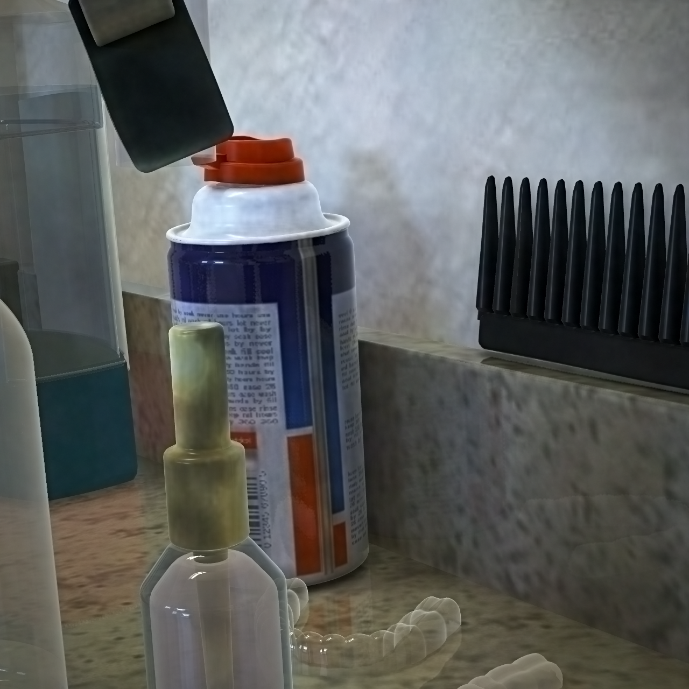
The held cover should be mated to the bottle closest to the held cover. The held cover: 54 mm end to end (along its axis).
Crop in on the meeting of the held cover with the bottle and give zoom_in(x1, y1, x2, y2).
zoom_in(0, 90, 310, 400)
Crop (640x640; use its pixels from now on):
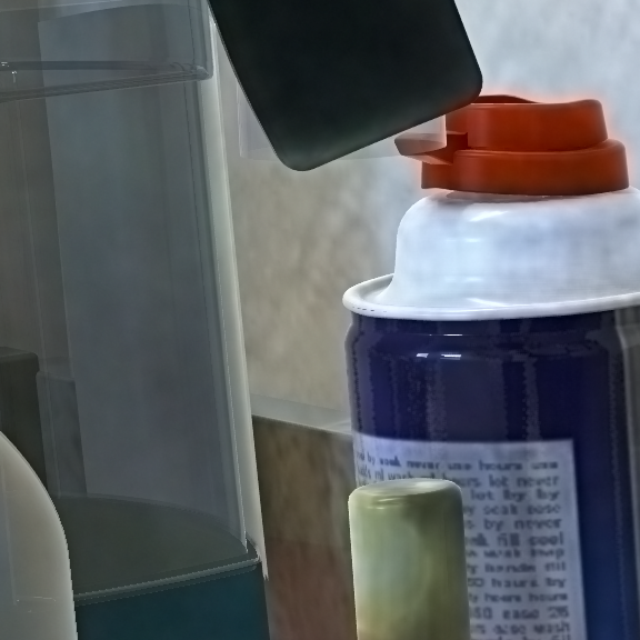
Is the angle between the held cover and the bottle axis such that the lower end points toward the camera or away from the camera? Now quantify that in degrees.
1° away
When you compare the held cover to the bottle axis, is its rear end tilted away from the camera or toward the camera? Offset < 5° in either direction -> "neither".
neither
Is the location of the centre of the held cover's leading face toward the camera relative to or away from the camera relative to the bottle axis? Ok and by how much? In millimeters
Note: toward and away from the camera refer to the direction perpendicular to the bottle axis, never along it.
2.5 mm toward
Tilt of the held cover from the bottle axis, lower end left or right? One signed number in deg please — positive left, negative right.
1
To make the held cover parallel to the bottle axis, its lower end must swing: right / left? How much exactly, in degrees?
1° right
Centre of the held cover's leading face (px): (343, 150)
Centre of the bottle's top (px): (404, 486)
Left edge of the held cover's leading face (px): (238, 155)
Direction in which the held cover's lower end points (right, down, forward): [0.04, 0.98, 0.21]
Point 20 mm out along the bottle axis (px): (389, 298)
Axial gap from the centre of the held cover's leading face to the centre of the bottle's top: 35.8 mm
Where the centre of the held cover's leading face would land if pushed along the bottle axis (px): (371, 493)
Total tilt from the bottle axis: 1°
